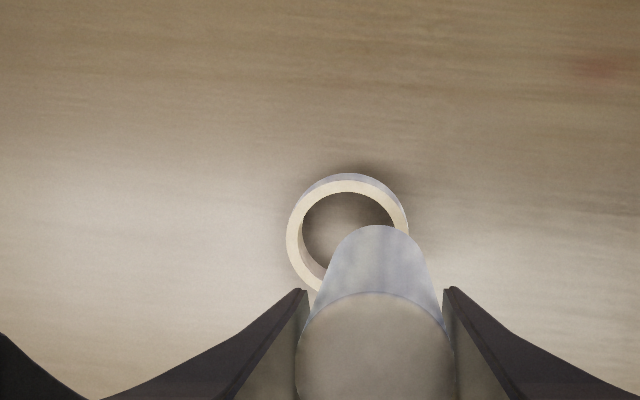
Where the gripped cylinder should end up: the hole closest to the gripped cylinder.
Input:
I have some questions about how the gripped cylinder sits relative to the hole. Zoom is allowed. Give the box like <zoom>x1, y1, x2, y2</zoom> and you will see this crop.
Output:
<zoom>280, 110, 570, 400</zoom>
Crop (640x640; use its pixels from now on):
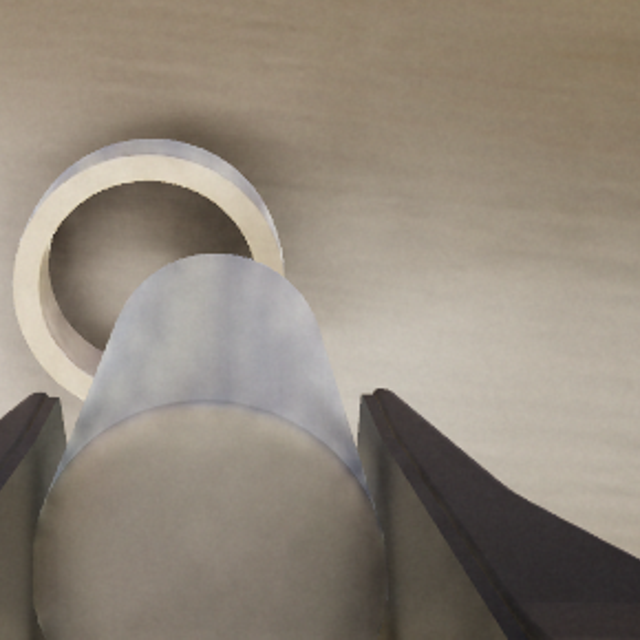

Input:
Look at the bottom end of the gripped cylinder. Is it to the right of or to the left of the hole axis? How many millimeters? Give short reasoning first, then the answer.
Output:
Leading end at (216, 357), hole at (147, 288)
Gap along the axis ≈ 17.7 mm
Pushed straight in, it lands at (215, 322)
Its miss has a component of 69.3 px to the right
Scale that way ≈ 6.72 px/mm
Offset = 69.3 / 6.72 = 10.3 mm
Final answer: Right, 10.3 mm

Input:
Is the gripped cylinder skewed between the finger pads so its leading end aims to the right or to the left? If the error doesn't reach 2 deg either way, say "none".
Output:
none

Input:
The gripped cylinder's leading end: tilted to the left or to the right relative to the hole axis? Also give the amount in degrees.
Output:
Right, 1 deg

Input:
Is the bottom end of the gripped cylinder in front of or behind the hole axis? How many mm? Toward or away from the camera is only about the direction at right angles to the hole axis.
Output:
Behind, 4.7 mm

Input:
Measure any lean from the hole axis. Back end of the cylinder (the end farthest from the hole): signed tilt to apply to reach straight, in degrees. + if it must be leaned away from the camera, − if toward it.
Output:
5°

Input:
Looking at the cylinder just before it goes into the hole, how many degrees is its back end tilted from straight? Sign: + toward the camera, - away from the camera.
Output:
+5°

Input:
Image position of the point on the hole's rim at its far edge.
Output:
(143, 393)

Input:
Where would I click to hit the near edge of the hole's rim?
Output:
(152, 180)

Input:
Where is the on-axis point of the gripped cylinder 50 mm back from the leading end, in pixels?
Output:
(214, 454)

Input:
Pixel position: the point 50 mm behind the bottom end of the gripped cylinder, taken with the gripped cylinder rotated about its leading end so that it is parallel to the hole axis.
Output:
(220, 496)
